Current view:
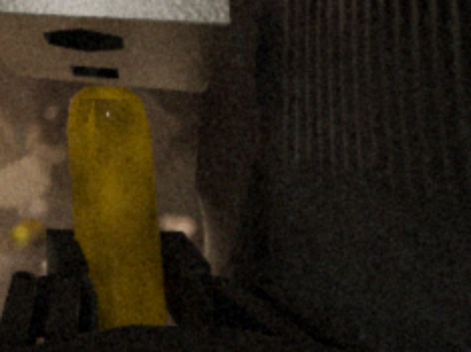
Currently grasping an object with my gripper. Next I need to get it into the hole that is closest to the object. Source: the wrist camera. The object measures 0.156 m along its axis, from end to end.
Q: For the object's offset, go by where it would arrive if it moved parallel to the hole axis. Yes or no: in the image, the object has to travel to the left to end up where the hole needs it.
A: Yes
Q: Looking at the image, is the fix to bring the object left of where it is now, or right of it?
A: The fix is to bring it left.
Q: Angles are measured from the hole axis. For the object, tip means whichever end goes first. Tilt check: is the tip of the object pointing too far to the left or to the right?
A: left
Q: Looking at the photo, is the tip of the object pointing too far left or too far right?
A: It's pointing too far left.
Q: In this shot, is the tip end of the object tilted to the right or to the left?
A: It's tilted to the left.
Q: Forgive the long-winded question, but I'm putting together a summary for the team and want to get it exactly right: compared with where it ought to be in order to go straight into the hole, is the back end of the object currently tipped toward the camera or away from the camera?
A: Away
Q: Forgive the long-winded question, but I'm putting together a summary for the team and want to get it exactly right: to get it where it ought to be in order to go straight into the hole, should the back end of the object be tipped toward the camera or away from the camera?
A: Toward
